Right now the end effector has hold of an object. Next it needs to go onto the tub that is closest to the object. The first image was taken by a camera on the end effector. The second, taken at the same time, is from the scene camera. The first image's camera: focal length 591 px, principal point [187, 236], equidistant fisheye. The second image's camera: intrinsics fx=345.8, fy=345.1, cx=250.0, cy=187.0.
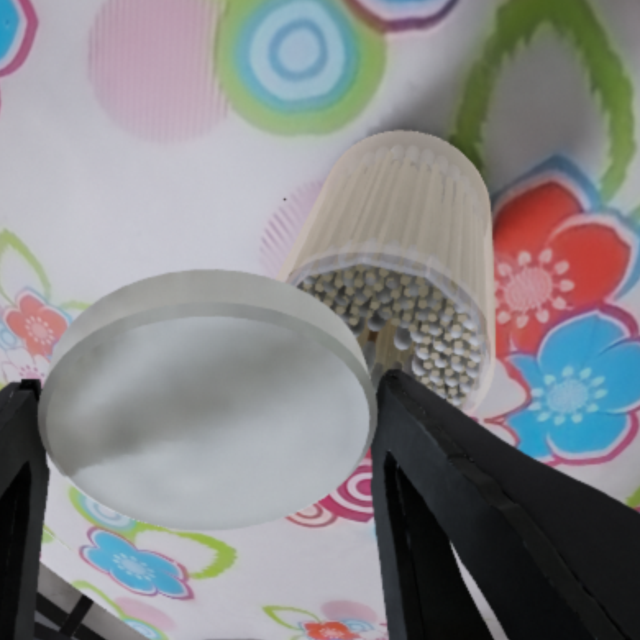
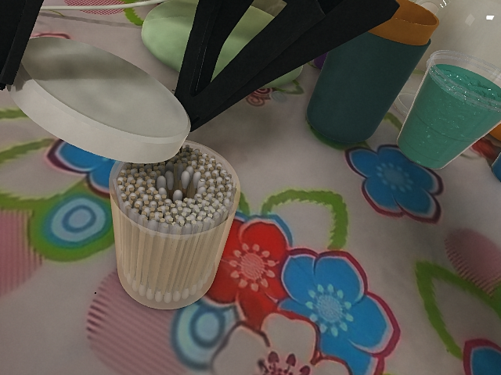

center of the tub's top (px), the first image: [371, 361]
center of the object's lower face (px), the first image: [208, 404]
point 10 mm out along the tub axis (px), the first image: [362, 392]
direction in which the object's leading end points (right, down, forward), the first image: [0.01, -0.49, 0.87]
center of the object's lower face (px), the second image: [104, 108]
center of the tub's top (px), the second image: [177, 179]
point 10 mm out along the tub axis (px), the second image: [179, 162]
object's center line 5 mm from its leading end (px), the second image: [110, 96]
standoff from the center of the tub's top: 32.0 mm
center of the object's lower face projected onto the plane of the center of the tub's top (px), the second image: [111, 175]
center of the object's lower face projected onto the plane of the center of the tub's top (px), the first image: [266, 301]
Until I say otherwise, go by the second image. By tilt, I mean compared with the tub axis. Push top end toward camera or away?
toward
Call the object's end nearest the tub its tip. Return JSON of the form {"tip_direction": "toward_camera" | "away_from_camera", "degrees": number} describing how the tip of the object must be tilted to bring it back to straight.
{"tip_direction": "away_from_camera", "degrees": 8}
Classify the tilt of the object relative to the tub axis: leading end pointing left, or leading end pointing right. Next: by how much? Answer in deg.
22 degrees left
